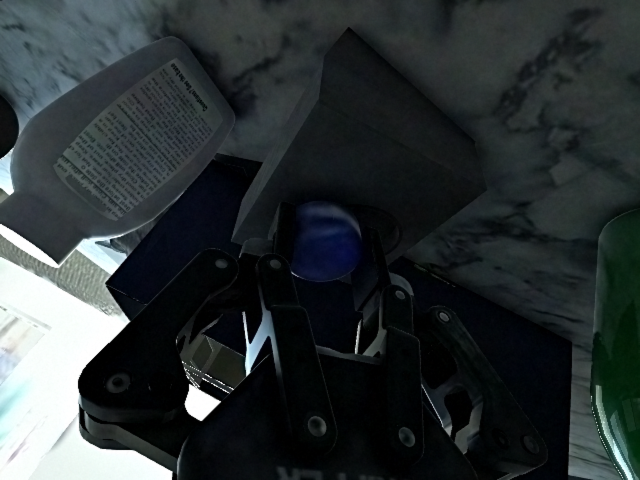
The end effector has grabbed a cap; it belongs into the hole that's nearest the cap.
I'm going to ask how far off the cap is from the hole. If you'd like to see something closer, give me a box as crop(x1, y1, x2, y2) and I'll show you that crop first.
crop(150, 110, 450, 410)
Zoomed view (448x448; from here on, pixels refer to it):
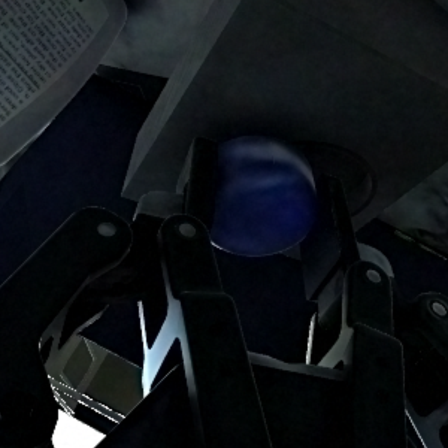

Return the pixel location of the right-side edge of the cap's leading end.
[312, 182]

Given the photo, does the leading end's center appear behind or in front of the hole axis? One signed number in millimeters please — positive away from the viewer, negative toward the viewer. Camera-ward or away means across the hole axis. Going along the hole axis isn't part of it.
-9.8

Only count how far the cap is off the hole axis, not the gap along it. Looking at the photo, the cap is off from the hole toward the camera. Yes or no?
Yes

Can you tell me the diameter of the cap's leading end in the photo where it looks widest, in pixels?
117 px

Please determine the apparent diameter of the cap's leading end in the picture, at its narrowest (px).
88 px

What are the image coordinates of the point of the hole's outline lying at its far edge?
[302, 224]

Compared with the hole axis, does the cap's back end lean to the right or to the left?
Right

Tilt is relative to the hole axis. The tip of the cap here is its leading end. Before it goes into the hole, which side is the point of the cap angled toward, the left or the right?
It's angled toward the left.

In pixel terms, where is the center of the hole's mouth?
[306, 187]

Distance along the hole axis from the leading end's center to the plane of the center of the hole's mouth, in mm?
6.7 mm

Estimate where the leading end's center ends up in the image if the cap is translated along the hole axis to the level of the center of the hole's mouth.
[255, 167]

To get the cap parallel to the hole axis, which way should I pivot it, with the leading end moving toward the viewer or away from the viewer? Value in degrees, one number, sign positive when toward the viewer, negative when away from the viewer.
+11

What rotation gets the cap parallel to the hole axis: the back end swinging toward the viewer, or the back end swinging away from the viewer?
Away

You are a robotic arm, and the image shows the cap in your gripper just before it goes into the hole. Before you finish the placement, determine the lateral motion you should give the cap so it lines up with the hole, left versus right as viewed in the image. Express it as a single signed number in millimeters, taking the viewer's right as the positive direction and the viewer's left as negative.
+17.9 mm

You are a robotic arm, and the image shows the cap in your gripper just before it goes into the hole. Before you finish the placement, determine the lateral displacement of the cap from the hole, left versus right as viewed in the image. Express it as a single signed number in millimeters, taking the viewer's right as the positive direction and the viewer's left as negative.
-17.9 mm

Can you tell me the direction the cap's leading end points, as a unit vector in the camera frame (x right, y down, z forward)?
[-0.02, -0.66, 0.75]
